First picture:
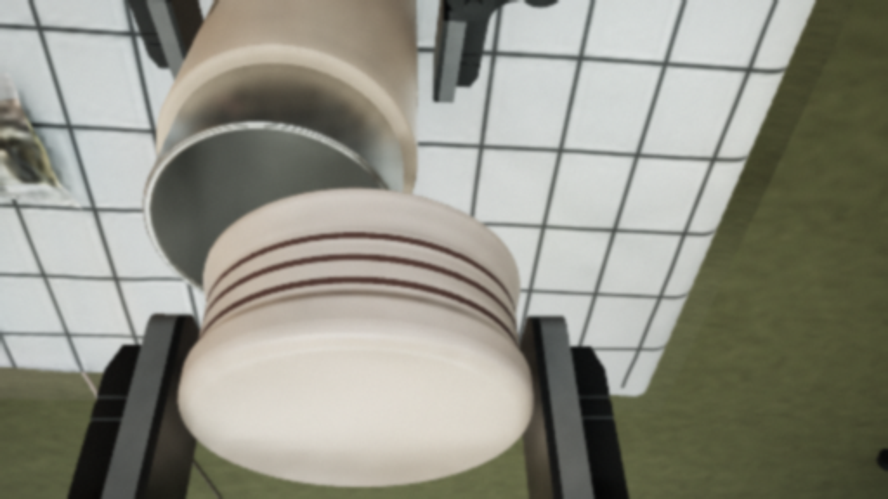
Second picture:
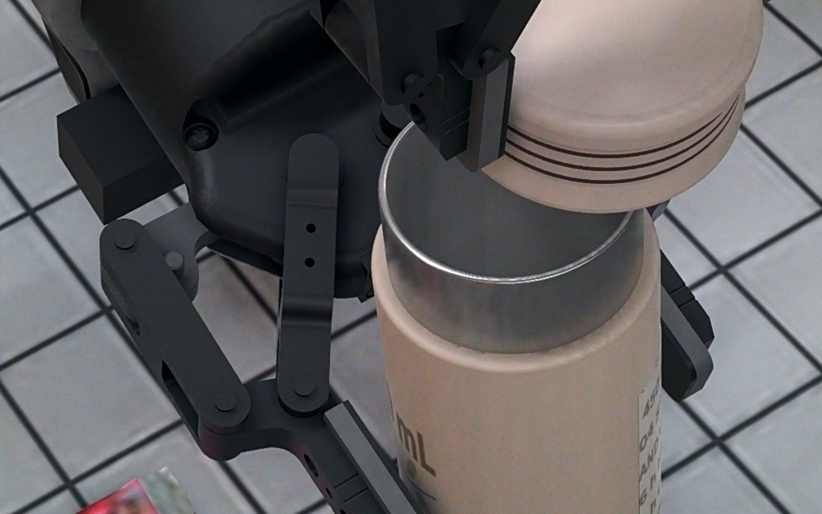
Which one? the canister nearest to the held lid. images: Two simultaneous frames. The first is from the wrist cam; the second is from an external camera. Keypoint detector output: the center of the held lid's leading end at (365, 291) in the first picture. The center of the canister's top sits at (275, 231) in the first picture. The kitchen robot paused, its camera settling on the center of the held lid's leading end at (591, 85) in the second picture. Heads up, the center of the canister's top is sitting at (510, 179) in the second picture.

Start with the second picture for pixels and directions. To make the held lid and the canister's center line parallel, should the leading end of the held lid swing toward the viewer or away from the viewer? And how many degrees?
8 deg toward
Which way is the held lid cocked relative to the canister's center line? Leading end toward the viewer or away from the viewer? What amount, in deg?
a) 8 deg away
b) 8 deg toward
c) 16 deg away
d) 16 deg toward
a
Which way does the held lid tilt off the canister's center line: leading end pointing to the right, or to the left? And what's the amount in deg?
6 deg left
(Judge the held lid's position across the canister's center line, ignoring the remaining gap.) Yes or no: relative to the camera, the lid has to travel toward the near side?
Yes
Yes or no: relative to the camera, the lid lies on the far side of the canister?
Yes
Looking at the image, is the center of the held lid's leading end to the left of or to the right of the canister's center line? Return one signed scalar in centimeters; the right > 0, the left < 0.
1.81
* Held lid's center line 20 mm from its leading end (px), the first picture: (361, 377)
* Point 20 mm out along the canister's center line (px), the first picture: (261, 295)
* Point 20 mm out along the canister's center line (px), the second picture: (505, 116)
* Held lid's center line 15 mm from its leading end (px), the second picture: (597, 43)
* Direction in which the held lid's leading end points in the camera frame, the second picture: [-0.03, 0.52, 0.85]
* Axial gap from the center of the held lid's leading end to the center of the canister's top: 1.68 cm
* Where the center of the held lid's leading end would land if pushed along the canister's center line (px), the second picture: (592, 138)
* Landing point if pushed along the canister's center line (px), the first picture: (368, 238)
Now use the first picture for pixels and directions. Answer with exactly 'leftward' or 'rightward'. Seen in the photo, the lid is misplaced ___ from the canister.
rightward
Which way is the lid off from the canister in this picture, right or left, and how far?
Right, 20.8 mm
